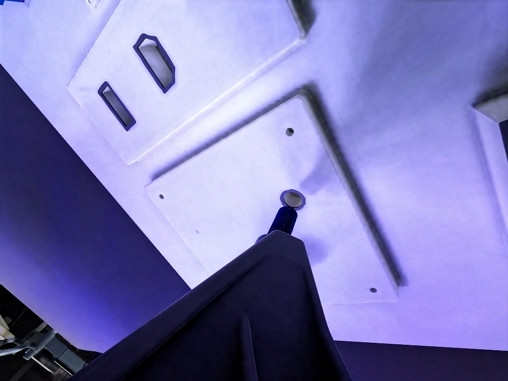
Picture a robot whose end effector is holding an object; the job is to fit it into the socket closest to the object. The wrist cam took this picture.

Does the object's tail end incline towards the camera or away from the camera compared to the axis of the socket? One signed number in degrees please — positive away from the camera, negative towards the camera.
1
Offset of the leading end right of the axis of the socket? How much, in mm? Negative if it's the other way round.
0.4
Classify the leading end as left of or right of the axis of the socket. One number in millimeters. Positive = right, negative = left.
0.4
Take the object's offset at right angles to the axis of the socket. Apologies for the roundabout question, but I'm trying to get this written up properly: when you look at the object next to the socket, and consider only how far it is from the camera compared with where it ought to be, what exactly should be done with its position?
Move it farther from the camera
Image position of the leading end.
x=287, y=213
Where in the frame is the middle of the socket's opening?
x=292, y=200
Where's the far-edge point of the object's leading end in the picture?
x=284, y=220
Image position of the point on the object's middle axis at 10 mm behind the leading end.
x=281, y=229
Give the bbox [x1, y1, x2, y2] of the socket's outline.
[283, 192, 302, 208]
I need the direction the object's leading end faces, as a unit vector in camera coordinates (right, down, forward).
[0.37, -0.52, 0.77]
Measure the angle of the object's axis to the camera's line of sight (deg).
40
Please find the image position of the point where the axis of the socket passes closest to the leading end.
x=285, y=215
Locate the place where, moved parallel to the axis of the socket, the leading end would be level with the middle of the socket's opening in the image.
x=294, y=198
